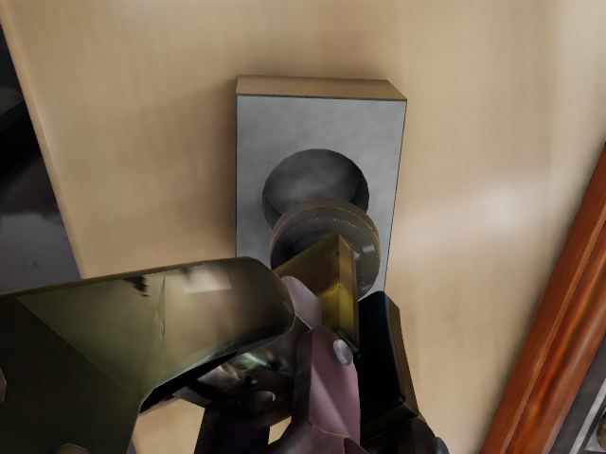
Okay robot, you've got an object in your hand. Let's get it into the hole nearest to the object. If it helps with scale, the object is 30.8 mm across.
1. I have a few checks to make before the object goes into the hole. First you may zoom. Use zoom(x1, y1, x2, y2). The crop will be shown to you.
zoom(220, 140, 440, 360)
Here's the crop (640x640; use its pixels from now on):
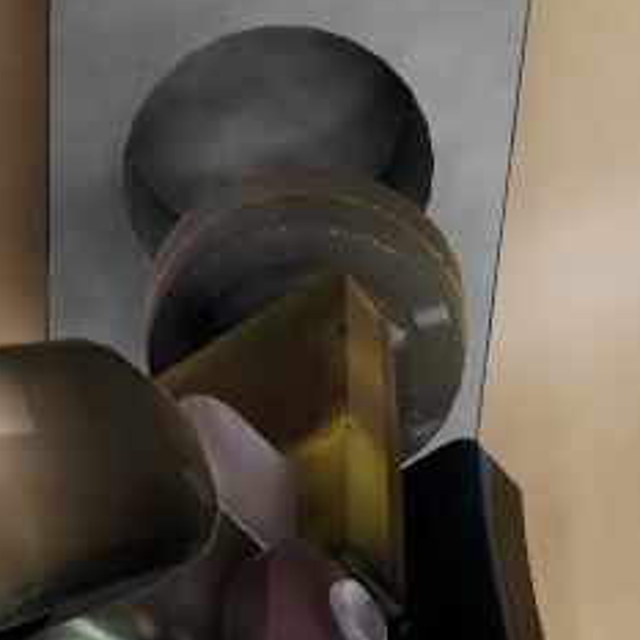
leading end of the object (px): (305, 311)
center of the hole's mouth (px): (278, 175)
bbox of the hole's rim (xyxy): [122, 25, 434, 315]
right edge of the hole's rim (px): (432, 141)
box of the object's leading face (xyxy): [146, 166, 465, 444]
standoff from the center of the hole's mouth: 16.6 mm
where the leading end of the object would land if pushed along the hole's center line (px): (289, 241)
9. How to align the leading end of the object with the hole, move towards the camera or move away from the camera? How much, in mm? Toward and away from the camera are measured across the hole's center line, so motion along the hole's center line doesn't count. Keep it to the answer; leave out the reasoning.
7.6 mm towards
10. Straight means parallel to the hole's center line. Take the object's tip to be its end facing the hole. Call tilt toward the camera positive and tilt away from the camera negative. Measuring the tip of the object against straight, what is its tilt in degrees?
+2°
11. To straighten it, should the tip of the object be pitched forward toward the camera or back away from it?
The tip should be pitched back away from the camera.
